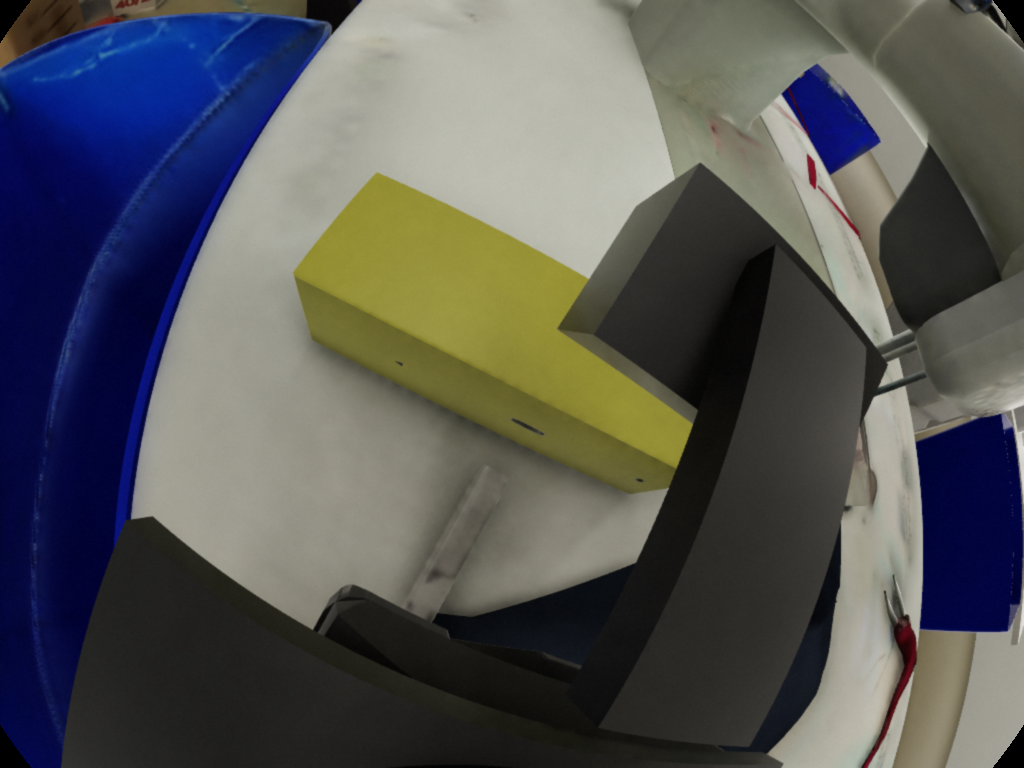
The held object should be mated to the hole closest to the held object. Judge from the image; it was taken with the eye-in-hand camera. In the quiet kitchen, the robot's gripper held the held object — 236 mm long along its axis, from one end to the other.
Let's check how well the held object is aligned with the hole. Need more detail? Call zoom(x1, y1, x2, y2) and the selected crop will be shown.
zoom(370, 360, 570, 560)
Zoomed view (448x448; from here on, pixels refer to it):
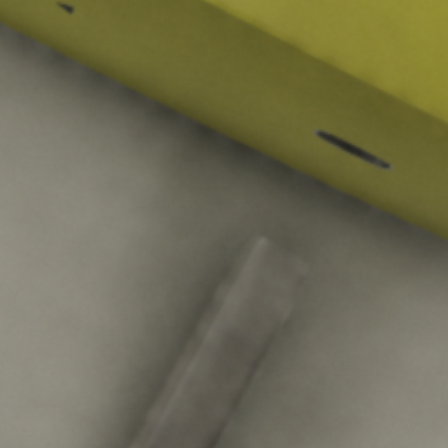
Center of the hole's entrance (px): (353, 150)
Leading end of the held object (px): (281, 248)
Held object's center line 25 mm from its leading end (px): (203, 391)
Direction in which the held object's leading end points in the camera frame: [0.46, -0.82, 0.35]
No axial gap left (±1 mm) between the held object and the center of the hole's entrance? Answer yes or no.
No
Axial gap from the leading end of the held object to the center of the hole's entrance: 18.2 mm
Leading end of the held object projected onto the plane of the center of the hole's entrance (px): (323, 144)
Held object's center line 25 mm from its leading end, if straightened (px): (219, 399)
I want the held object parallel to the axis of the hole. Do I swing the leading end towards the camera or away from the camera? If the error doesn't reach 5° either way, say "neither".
neither
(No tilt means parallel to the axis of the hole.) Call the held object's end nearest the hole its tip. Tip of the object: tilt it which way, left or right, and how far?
6° to the left
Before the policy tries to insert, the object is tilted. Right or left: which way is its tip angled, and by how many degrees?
Right, 6 degrees
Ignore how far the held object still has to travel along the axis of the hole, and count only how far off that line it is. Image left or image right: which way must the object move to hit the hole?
Image right
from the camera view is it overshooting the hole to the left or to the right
to the left
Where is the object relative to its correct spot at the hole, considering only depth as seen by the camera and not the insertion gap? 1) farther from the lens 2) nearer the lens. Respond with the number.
1
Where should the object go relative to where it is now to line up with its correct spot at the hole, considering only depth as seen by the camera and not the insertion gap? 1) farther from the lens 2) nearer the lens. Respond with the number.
2
